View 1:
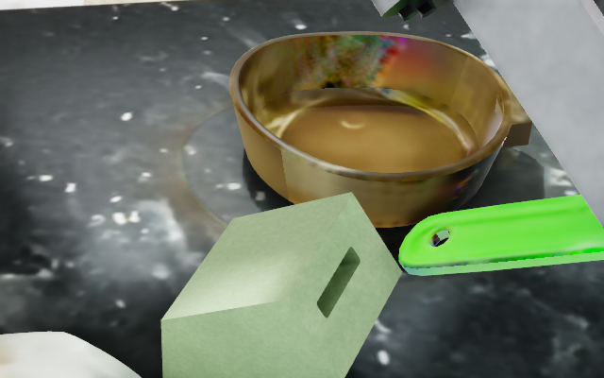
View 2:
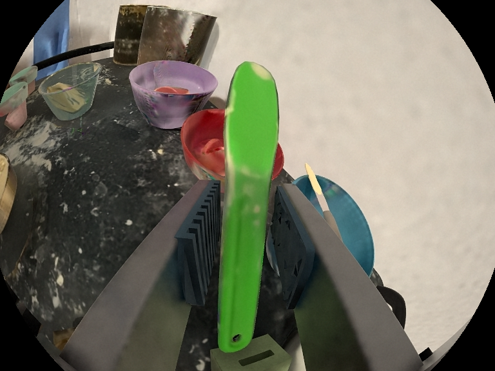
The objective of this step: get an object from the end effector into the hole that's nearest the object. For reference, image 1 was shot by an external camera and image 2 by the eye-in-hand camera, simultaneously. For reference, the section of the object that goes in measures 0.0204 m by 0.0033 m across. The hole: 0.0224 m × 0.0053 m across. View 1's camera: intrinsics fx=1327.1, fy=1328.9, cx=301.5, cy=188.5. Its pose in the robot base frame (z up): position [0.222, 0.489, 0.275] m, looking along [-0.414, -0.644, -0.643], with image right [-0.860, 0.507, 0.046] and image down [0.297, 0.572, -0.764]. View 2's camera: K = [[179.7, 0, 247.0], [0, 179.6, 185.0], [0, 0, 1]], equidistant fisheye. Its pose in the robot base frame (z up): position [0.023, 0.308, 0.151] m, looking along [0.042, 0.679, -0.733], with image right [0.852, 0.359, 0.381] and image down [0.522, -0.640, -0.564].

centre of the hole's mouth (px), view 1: [339, 281]
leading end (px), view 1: [403, 247]
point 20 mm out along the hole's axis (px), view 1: [403, 270]
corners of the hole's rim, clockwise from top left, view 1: [351, 244], [361, 260], [326, 319], [315, 303]
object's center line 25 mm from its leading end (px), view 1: [489, 237]
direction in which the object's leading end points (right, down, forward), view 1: [-0.78, 0.12, 0.62]
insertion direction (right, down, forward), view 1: [-0.76, 0.18, 0.62]
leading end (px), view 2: [235, 349]
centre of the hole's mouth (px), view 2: [256, 357]
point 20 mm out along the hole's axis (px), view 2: [260, 337]
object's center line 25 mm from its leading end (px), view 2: [238, 317]
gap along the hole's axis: 13 mm
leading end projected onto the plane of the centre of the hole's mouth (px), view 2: [234, 361]
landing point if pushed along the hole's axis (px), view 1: [364, 254]
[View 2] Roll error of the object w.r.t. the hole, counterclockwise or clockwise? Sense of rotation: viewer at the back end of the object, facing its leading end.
counterclockwise
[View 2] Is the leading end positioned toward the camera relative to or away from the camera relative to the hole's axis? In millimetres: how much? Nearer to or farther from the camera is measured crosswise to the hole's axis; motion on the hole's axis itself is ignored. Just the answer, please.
5 mm toward
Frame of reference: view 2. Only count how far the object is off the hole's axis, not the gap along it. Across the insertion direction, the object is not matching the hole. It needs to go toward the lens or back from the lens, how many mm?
Back from the lens, 5 mm.
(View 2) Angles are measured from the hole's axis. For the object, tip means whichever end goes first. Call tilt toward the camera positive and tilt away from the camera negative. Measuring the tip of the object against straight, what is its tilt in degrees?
+3°
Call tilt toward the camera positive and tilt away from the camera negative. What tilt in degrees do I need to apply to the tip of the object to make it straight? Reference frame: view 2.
-3°
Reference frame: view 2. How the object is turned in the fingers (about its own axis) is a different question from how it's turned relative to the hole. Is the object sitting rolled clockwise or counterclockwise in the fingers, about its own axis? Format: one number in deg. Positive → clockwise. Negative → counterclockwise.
-33
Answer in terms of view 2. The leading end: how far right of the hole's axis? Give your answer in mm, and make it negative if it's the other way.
-13
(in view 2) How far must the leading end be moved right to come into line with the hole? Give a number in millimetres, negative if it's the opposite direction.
+13
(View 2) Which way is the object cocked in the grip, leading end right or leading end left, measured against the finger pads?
left
